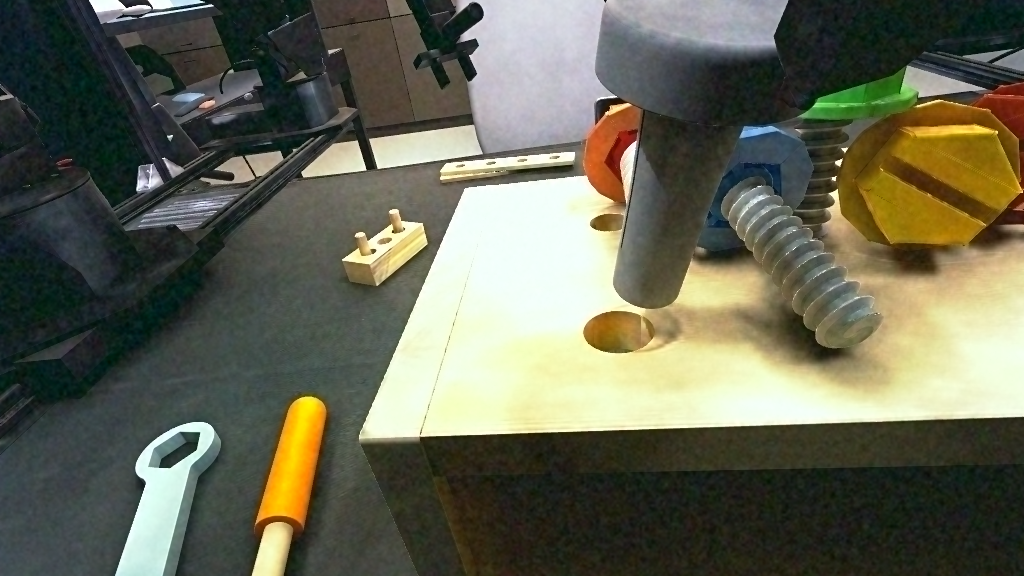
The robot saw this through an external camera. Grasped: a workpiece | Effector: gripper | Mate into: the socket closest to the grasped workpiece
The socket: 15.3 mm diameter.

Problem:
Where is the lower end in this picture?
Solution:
(645, 285)
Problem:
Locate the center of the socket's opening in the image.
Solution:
(618, 330)
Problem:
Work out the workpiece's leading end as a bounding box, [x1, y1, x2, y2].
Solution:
[612, 263, 678, 309]
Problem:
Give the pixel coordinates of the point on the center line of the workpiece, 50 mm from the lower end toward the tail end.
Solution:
(711, 42)
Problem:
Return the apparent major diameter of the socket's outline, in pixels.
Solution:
70 px
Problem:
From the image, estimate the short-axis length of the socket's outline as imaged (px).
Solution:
42 px
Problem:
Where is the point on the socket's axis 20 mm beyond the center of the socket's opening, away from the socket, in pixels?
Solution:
(614, 251)
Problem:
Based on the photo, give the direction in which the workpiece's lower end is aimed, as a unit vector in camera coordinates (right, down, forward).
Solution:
[-0.01, 0.71, 0.71]
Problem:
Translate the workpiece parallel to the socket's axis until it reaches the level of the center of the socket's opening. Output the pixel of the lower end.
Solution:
(645, 322)
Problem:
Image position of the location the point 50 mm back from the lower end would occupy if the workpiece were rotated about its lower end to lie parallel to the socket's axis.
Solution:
(642, 28)
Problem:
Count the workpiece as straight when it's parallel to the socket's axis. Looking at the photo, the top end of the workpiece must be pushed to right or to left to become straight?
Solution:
left
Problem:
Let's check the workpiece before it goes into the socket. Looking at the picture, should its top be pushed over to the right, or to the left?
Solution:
Left
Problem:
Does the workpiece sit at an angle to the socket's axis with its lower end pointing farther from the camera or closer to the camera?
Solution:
farther
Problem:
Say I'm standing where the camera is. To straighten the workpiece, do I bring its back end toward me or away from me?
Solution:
Away
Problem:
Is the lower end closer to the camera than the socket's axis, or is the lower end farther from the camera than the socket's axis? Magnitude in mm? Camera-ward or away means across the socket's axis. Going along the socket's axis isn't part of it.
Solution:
farther, 3 mm
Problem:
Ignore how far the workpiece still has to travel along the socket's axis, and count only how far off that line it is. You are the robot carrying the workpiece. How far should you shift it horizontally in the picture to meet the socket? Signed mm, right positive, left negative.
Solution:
-6 mm
